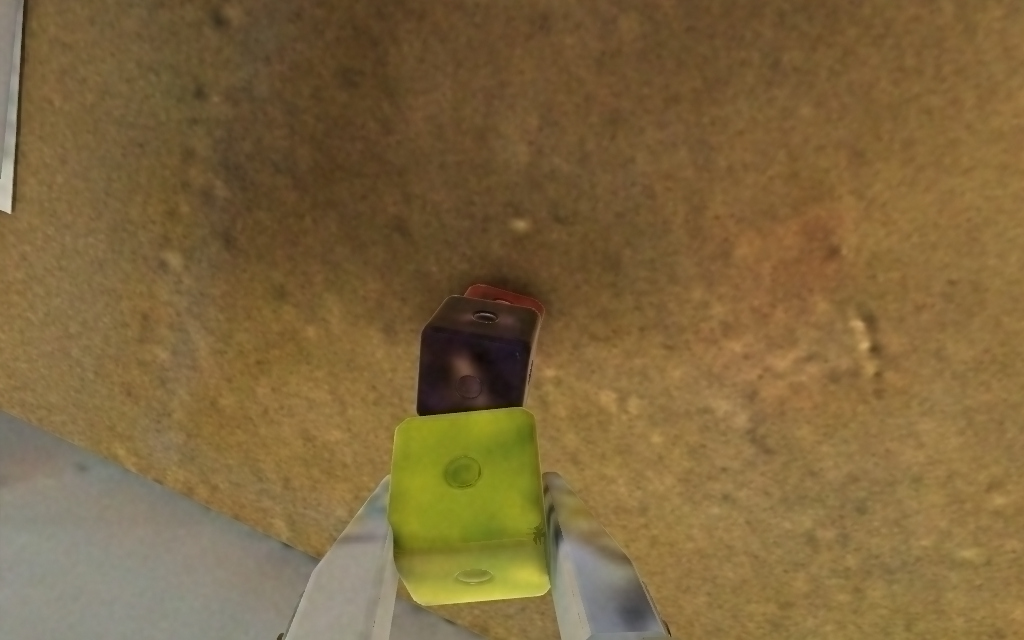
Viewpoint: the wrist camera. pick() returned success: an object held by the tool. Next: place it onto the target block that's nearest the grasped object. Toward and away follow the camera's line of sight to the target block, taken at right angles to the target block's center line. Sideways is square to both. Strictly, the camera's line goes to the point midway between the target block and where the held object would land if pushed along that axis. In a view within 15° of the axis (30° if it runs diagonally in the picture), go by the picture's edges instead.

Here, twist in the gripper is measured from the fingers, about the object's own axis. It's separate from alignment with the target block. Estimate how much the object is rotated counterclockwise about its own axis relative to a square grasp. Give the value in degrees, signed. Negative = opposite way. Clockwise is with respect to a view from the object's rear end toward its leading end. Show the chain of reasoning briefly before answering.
Across its leading end, its midline runs from (410, 451) to (536, 439)
Square in the fingers, that would run from (409, 446) to (536, 444)
So it's rolled about 9° counterclockwise
Answer: 9
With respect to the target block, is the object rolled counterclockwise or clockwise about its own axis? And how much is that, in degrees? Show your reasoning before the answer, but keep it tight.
Across its leading end, its midline runs from (410, 451) to (536, 439)
Matched to the target block, that would run from (408, 444) to (536, 445)
So it's rolled about 11° counterclockwise
Answer: 11° counterclockwise
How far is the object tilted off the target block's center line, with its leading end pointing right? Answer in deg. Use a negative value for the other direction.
-19
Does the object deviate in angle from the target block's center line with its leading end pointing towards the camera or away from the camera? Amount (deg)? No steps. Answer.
19° towards
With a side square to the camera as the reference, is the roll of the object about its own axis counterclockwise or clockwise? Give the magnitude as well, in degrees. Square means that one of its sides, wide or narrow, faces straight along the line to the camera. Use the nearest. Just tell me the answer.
8° counterclockwise
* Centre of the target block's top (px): (468, 387)
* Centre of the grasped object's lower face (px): (473, 445)
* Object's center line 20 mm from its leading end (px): (473, 514)
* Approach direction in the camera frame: [0.16, -0.37, 0.91]
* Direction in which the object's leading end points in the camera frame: [-0.05, -0.72, 0.70]
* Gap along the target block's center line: 31.5 mm
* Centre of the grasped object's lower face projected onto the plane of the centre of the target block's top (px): (494, 389)
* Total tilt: 26°
